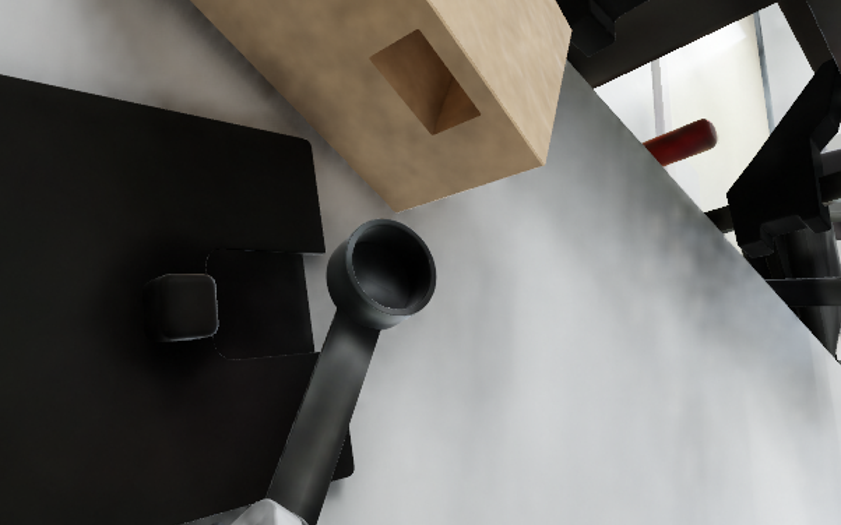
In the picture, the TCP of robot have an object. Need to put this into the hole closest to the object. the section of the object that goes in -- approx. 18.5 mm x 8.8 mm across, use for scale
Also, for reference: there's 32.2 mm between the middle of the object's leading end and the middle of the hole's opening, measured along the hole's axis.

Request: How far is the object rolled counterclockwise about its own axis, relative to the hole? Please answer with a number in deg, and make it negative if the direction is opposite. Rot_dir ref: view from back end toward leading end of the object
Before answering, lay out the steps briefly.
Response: Across its leading end, its midline runs from (373, 221) to (416, 246)
Matched to the hole, that would run from (379, 218) to (410, 249)
So it's rolled about 21° counterclockwise
So: 21
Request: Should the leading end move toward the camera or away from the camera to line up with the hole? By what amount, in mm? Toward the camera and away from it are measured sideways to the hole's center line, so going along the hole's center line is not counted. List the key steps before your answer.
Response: Leading end at (395, 234), hole at (425, 86)
Gap along the axis ≈ 32.2 mm
Pushed straight in, it lands at (434, 119)
Its miss has a component of 28.0 px away from the camera
Scale that way ≈ 3.73 px/mm
Offset = 28.0 / 3.73 = 7.5 mm
So: Toward, 7.5 mm
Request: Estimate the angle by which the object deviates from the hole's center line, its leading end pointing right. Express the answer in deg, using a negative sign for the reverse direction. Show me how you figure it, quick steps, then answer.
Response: Leading end at (395, 234)
50 mm back along its center line: (308, 493)
If it were straight, that would be at (307, 492)
The difference has a component of 1.6 px right
At about 6.65 px/mm, that's 1.6 / 6.65 = 0.2 mm
Its back end leans asin(0.2 / 50) = 0° that way
So: 0
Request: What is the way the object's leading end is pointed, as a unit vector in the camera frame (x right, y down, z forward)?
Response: [0.28, -0.83, 0.47]
